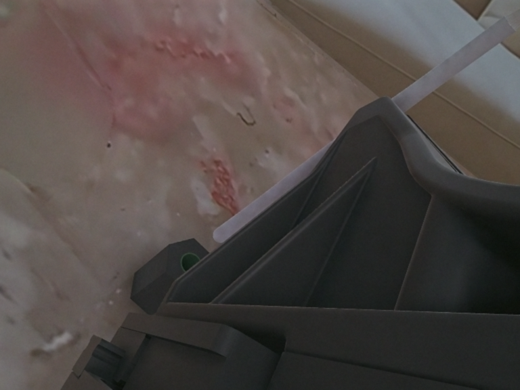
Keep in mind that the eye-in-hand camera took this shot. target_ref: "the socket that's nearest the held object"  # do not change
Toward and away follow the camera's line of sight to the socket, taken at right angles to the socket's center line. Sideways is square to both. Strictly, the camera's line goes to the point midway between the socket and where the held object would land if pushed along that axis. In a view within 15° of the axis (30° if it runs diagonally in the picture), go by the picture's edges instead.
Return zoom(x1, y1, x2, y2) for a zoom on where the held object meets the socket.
zoom(90, 170, 270, 350)
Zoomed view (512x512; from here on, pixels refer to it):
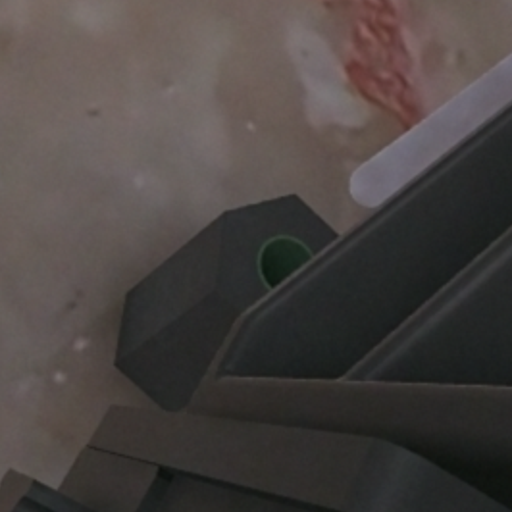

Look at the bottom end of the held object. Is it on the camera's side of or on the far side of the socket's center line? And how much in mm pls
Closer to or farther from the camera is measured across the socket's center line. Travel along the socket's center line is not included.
11.0 mm to the camera's side

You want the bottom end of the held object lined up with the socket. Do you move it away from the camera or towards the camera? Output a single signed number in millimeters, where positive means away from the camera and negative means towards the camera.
11.0
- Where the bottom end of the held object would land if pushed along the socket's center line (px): [233, 286]
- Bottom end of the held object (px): [360, 193]
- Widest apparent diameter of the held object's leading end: 37 px
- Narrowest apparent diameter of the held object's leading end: 28 px
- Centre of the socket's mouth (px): [288, 267]
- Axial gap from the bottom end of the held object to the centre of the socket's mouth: 41.6 mm
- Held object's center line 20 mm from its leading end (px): [437, 137]
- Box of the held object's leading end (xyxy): [344, 176, 375, 210]
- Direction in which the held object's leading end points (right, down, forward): [-0.59, 0.44, 0.68]

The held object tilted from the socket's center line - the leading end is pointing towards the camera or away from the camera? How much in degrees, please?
1 degree towards
